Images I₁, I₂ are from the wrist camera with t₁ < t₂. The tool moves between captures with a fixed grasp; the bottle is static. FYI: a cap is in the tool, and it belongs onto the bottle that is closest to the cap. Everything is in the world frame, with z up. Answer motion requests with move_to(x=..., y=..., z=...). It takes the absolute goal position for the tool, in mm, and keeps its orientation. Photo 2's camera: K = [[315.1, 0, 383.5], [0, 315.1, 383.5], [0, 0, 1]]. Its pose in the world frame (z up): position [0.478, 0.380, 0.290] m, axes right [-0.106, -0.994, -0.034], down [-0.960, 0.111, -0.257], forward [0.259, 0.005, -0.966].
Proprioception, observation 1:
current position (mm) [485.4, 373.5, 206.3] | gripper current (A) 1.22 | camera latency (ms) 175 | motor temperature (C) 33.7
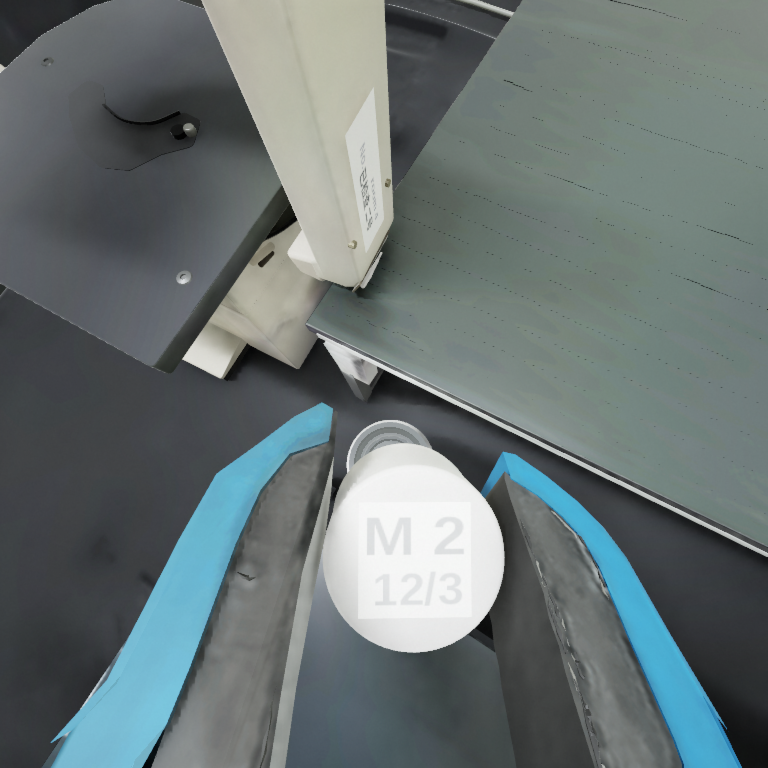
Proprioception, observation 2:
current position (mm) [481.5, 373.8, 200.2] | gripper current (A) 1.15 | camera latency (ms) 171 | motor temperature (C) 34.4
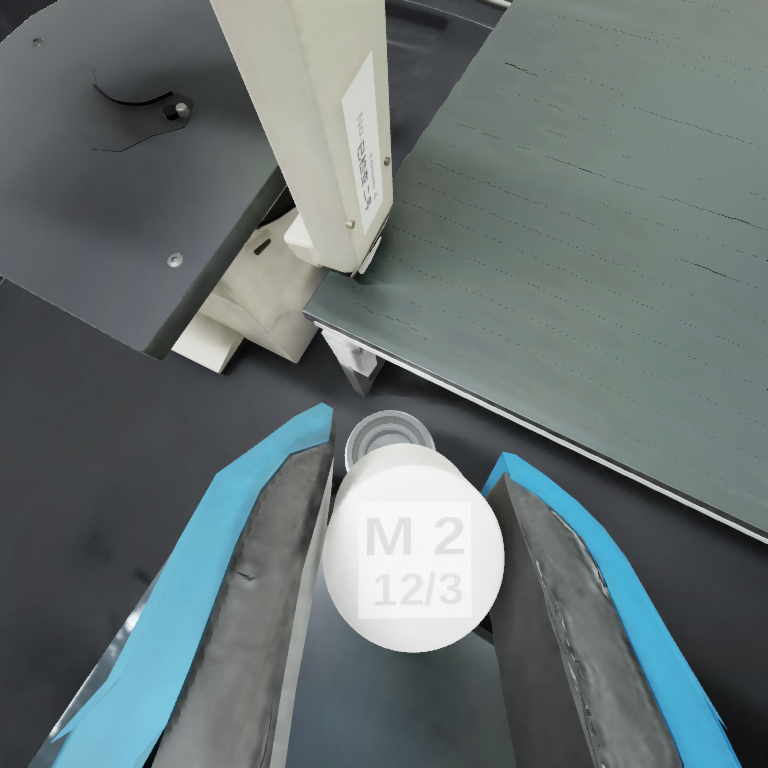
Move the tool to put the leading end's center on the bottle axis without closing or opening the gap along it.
move_to(x=500.8, y=376.5, z=200.2)
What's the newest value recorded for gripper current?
1.15 A
